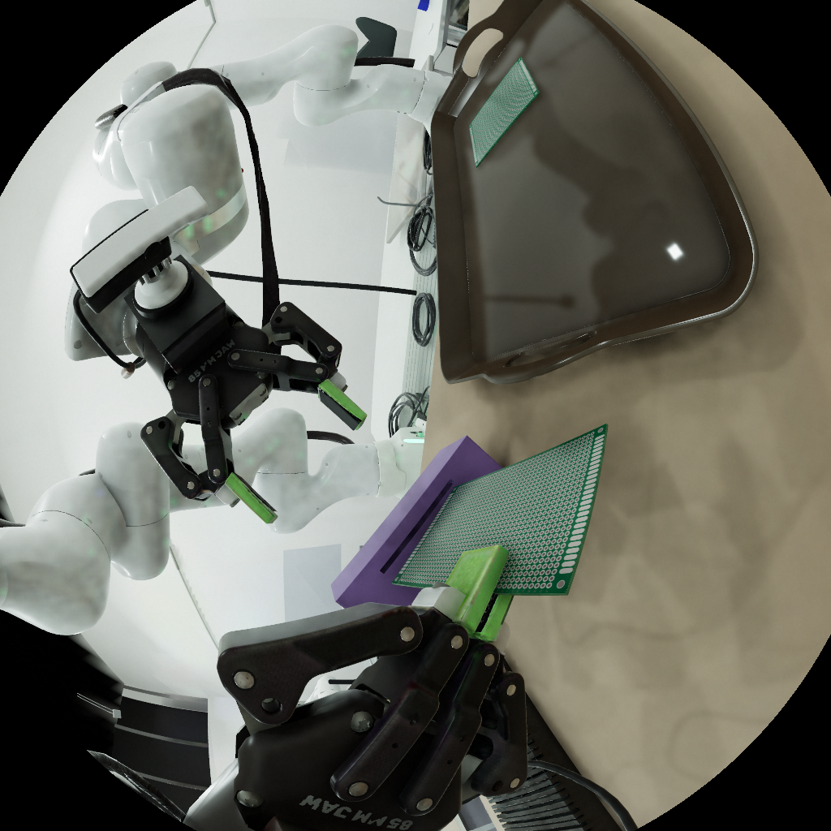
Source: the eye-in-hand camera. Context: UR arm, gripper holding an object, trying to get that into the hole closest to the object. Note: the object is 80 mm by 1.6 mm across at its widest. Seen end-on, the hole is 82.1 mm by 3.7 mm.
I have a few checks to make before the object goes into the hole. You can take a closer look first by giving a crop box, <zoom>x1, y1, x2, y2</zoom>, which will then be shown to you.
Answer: <zoom>330, 390, 660, 720</zoom>
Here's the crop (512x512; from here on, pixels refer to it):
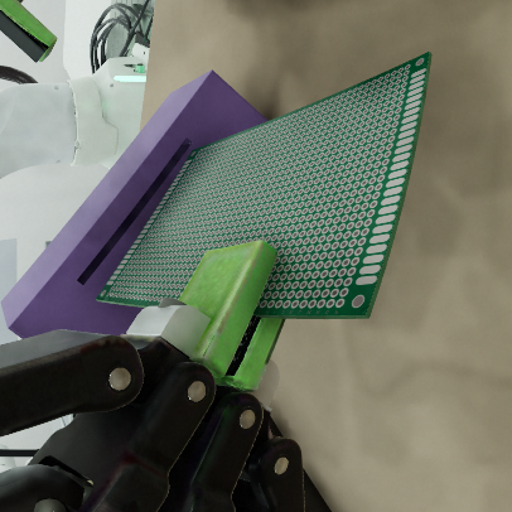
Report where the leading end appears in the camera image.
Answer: (149,221)
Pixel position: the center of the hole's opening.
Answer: (137,209)
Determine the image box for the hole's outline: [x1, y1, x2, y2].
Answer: [76, 137, 192, 285]
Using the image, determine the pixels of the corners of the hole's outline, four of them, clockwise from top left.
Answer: (186,137), (192,142), (83,285), (76,280)
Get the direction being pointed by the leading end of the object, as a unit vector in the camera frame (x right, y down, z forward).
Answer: [-0.48, 0.39, 0.79]
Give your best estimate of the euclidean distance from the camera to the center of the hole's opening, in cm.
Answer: 22.5 cm
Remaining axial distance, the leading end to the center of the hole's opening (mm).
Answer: 15.6 mm
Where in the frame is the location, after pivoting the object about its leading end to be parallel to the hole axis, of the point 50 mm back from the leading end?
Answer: (202,225)
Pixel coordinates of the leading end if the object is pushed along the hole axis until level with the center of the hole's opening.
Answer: (137,219)
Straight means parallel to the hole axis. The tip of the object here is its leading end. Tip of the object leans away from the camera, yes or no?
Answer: No
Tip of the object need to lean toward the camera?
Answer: No
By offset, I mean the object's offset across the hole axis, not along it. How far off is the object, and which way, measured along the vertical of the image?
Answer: 4.5 mm toward the bottom
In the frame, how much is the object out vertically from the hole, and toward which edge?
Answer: 4.5 mm, toward the bottom edge
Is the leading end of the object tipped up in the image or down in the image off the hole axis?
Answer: Down
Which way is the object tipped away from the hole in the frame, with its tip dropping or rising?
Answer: dropping
